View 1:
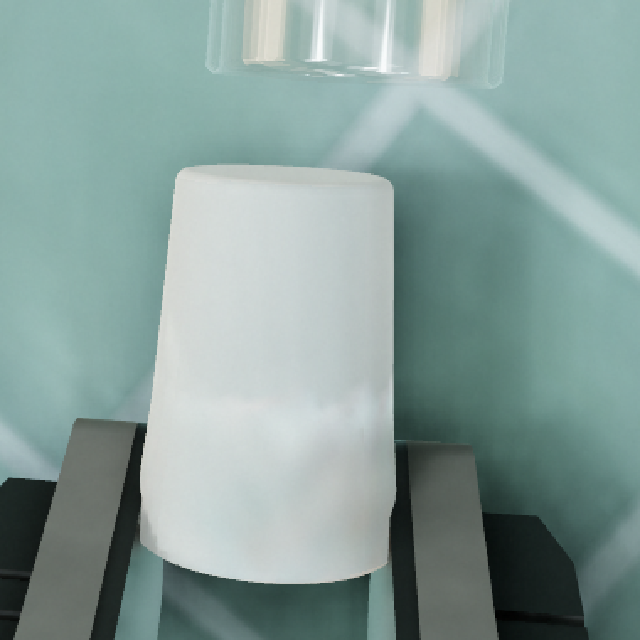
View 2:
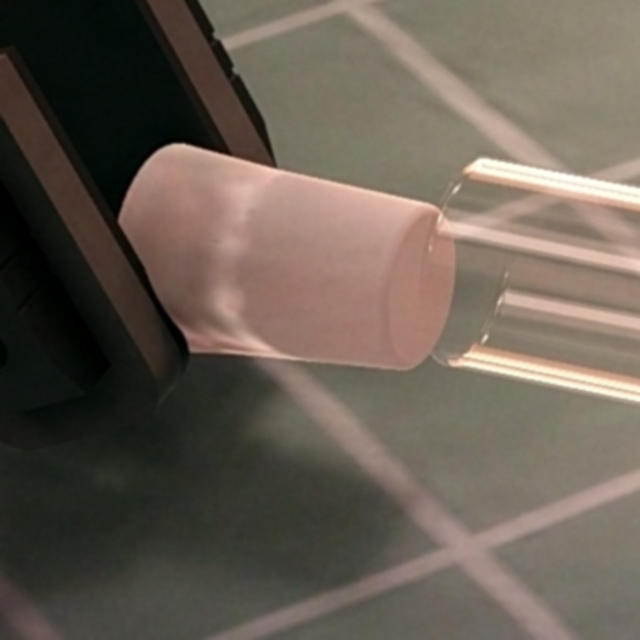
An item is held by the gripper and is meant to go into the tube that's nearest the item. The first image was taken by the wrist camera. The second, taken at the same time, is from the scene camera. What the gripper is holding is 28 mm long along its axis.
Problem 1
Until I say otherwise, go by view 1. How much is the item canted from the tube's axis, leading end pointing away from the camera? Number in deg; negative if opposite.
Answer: -2
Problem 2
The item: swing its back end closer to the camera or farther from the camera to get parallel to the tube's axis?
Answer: Closer
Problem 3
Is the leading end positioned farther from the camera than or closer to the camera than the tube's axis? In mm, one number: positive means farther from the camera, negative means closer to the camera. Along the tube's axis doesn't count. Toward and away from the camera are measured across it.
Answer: 7.2
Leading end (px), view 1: [284, 172]
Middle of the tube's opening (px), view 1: [351, 78]
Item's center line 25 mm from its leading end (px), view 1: [265, 502]
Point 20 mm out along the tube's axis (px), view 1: [330, 368]
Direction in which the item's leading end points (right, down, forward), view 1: [0.04, -0.99, -0.13]
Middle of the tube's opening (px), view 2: [465, 260]
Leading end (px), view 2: [422, 288]
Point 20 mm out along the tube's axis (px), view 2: [272, 221]
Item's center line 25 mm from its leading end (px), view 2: [186, 249]
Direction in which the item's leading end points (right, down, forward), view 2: [0.93, 0.14, -0.33]
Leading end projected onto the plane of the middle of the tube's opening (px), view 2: [489, 301]
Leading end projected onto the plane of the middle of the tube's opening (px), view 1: [291, 77]
